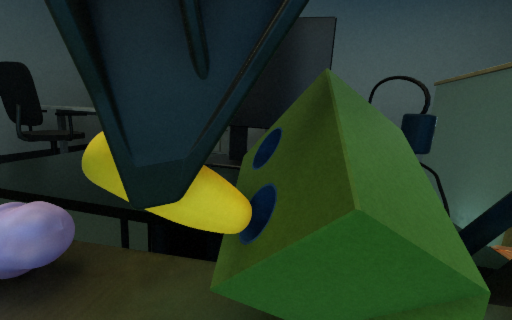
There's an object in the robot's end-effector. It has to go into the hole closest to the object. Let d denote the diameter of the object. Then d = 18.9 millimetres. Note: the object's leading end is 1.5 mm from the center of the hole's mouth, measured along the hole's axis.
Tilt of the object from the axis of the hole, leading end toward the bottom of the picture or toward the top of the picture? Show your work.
Leading end at x=248, y=220
50 mm back along its center line: x=91, y=147
If it were straight, that would be at x=88, y=138
The difference has a component of 7.4 px toward the bottom of the picture
At about 3.88 px/mm, that's 7.4 / 3.88 = 1.9 mm
Its back end leans asin(1.9 / 50) = 2° that way, so its leading end points toward the top of the picture
Answer: Up

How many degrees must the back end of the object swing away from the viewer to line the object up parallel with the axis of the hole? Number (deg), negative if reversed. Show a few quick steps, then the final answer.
Leading end at x=248, y=220
50 mm back along its center line: x=91, y=147
If it were straight, that would be at x=88, y=138
The difference has a component of 6.0 px away from the viewer
At about 1.05 px/mm, that's 6.0 / 1.05 = 5.7 mm
Its back end leans asin(5.7 / 50) = 7° that way, so its leading end points toward the viewer
Answer: -7

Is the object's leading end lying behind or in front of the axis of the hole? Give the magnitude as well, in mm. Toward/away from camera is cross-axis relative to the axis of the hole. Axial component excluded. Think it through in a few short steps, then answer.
Leading end at x=248, y=220, hole at x=256, y=212
Gap along the axis ≈ 1.5 mm
Pushed straight in, it lands at x=252, y=222
Its miss has a component of 1.0 px toward the viewer
Scale that way ≈ 1.26 px/mm
Offset = 1.0 / 1.26 = 0.8 mm
Answer: 0.8 mm in front
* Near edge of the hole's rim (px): x=269, y=218
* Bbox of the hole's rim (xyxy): [240, 185, 275, 241]
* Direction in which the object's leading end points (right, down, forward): [0.87, 0.46, 0.20]
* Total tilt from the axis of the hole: 7°
